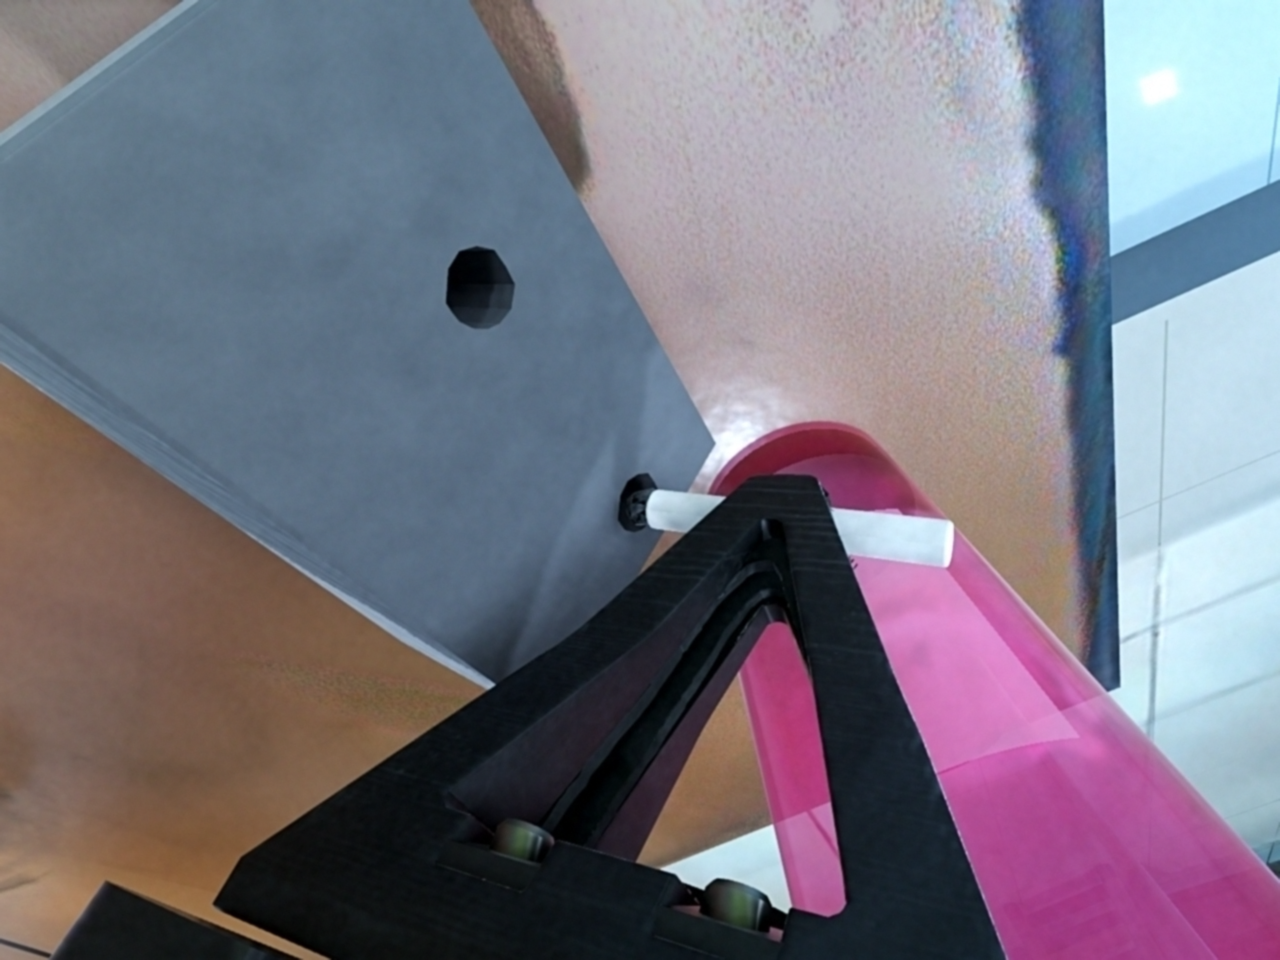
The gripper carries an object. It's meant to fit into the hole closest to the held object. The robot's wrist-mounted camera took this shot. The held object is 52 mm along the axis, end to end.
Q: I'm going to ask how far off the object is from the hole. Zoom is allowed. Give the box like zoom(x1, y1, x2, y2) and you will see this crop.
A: zoom(540, 430, 710, 600)
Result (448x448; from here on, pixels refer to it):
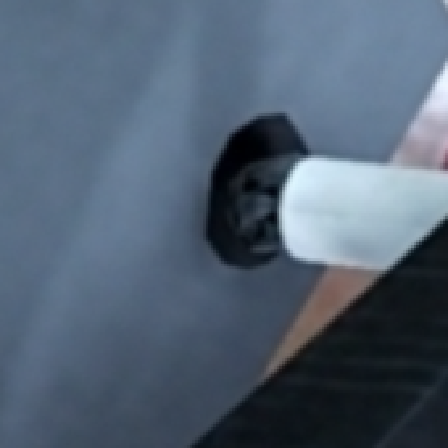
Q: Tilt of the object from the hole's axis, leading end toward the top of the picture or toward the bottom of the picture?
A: Down
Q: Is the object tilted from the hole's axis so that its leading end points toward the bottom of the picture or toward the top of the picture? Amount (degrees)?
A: Down, 6.6°
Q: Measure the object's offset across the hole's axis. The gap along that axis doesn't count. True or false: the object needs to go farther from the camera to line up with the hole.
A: True
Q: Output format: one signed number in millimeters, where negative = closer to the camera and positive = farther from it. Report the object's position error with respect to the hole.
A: -5
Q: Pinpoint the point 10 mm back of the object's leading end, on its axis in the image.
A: [366, 212]
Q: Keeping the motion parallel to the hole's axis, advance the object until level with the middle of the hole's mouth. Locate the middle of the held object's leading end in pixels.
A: [212, 192]
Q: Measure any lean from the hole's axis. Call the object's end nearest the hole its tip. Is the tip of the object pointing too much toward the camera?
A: Yes
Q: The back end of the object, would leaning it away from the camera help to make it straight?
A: No
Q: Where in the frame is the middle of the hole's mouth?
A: [261, 195]
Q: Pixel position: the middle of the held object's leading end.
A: [230, 196]
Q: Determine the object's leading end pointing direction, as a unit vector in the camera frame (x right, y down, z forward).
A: [-0.88, -0.09, 0.47]
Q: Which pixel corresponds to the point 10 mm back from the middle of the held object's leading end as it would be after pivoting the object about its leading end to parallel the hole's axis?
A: [349, 227]
